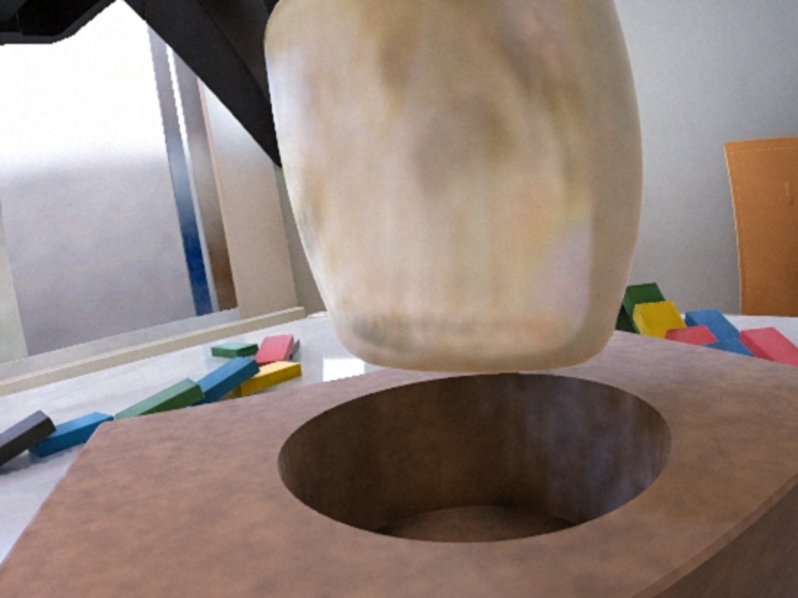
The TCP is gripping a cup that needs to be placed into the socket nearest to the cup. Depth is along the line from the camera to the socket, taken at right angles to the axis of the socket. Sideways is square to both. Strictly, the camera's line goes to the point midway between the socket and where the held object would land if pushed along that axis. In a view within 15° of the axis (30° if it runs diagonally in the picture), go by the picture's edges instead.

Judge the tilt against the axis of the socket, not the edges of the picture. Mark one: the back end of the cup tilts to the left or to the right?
right
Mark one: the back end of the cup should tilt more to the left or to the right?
left
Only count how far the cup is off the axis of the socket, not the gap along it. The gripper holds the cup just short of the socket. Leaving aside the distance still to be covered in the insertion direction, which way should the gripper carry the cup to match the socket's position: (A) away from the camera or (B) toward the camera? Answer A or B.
B
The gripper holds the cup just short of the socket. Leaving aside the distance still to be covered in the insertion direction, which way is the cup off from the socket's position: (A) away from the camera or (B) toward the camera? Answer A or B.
A
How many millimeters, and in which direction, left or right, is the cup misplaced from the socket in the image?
0.7 mm, right
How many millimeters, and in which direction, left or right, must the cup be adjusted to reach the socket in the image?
0.7 mm, left
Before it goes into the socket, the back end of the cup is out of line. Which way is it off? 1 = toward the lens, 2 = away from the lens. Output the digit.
2
